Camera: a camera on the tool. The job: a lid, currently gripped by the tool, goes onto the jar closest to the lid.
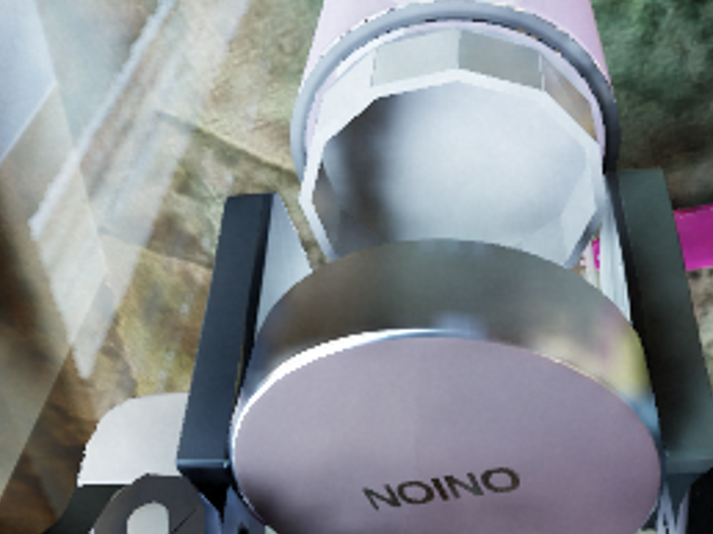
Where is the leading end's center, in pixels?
(445, 388)
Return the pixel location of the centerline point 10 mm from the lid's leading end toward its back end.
(442, 464)
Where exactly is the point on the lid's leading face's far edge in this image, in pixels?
(443, 499)
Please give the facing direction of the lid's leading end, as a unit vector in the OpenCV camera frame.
[0.08, -0.64, 0.77]
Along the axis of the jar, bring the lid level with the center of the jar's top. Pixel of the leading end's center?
(448, 260)
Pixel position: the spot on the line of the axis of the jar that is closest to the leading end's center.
(450, 332)
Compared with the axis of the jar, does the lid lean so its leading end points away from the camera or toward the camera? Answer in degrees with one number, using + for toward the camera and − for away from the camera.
-3
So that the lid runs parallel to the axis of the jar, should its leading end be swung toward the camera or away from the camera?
Toward
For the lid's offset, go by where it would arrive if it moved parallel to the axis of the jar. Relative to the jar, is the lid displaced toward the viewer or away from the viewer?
Away from the viewer
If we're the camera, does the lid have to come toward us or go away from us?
toward us
